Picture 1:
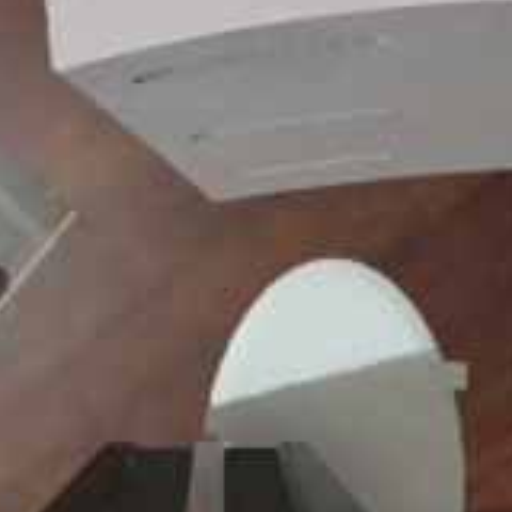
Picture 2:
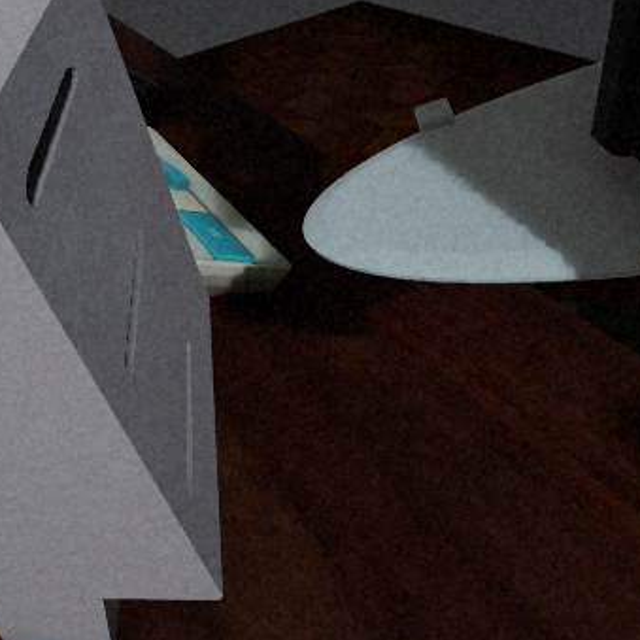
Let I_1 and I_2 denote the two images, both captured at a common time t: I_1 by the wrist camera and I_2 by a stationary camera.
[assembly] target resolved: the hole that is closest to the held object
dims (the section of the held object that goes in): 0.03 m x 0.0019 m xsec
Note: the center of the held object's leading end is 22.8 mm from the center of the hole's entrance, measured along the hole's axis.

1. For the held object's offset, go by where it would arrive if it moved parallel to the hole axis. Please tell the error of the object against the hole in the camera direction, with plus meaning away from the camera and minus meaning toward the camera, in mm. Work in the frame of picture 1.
-1.7 mm

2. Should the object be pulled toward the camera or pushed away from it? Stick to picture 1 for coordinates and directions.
pushed

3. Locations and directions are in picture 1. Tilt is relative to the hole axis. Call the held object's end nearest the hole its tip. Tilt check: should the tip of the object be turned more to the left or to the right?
left

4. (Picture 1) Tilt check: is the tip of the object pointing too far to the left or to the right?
right

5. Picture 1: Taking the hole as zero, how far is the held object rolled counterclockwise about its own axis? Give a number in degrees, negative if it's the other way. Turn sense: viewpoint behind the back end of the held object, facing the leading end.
-5.7

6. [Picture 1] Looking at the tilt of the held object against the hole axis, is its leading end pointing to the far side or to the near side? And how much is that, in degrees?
far side, 7.6°
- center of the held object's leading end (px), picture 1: (335, 259)
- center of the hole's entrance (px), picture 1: (287, 121)
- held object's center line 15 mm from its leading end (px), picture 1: (334, 358)
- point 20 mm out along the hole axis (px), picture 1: (305, 245)
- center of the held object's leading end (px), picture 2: (303, 229)
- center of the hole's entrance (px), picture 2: (135, 294)
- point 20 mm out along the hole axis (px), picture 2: (286, 263)
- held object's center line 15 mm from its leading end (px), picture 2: (440, 194)
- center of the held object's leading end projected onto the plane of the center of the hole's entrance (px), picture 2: (134, 266)
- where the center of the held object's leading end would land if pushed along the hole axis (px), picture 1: (314, 114)

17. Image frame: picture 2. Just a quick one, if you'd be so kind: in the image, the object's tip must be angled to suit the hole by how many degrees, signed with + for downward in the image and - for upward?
-1.9°

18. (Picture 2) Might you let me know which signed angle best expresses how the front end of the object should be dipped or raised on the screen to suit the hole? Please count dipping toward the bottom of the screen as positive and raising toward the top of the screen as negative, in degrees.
-1.9°
